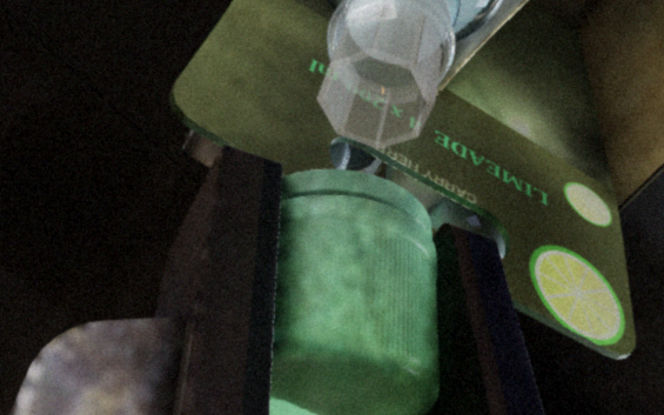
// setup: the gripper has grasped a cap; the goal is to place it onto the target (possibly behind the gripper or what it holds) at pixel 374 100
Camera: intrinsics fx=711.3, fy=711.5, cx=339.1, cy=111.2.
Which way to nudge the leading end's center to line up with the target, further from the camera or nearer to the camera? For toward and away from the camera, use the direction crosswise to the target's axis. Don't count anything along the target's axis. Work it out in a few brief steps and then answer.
Leading end at (336, 228), target at (374, 100)
Gap along the axis ≈ 34.6 mm
Pushed straight on, it lands at (374, 90)
Its miss has a component of 9.5 px nearer to the camera
Scale that way ≈ 4.87 px/mm
Offset = 9.5 / 4.87 = 2.0 mm
Answer: Further
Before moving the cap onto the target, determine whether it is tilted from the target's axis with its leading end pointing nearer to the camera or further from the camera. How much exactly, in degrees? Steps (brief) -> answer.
If it were straight, the cap would be seen about 44° from end-on
It's seen about 55° from end-on
Its back end leans 55 - 44 = 11° further from the camera, so its leading end points nearer to the camera
Answer: Nearer, 11°
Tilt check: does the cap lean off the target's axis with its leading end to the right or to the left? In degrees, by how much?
Left, 10°
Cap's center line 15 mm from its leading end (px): (329, 334)
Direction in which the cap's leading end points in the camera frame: [0.05, -0.72, 0.70]
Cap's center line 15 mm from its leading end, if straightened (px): (312, 317)
